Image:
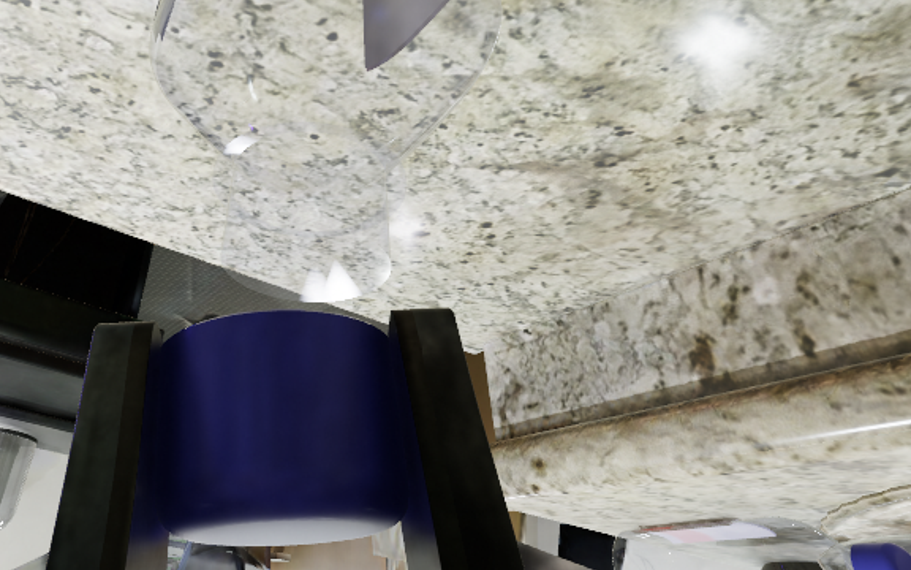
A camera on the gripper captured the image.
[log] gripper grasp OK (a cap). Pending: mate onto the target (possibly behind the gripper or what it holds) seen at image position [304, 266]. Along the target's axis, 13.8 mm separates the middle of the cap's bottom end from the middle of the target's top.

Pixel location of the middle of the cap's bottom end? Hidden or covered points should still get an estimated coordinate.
[274, 354]
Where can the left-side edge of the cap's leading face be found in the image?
[158, 359]
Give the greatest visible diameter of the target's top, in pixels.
171
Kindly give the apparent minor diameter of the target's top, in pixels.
79
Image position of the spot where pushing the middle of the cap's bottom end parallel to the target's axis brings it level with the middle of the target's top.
[281, 260]
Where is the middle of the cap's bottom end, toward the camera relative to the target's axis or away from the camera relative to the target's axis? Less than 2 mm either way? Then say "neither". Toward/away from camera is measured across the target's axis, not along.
neither
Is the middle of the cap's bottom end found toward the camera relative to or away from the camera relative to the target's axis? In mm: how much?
1 mm toward
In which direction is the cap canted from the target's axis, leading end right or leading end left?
left
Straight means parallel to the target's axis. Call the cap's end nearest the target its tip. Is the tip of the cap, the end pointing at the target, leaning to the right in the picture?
No
